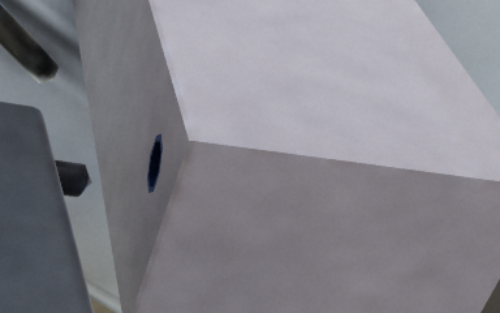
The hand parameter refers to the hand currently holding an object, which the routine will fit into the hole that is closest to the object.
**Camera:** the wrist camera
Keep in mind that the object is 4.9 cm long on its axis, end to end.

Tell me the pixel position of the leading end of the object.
(92, 182)
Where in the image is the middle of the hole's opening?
(154, 163)
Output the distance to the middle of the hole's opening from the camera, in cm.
13.1 cm
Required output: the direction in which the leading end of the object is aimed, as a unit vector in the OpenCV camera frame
[0.95, 0.16, 0.27]
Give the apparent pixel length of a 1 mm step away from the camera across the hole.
2.2
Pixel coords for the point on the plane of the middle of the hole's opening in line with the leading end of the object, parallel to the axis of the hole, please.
(136, 187)
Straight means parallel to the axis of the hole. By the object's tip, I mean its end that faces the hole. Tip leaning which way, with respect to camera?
Away from the camera.
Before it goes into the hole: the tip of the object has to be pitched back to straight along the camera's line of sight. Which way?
Toward the lens
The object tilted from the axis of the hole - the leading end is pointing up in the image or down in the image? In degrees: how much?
0°
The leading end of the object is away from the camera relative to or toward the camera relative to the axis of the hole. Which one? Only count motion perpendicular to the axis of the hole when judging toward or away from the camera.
Away
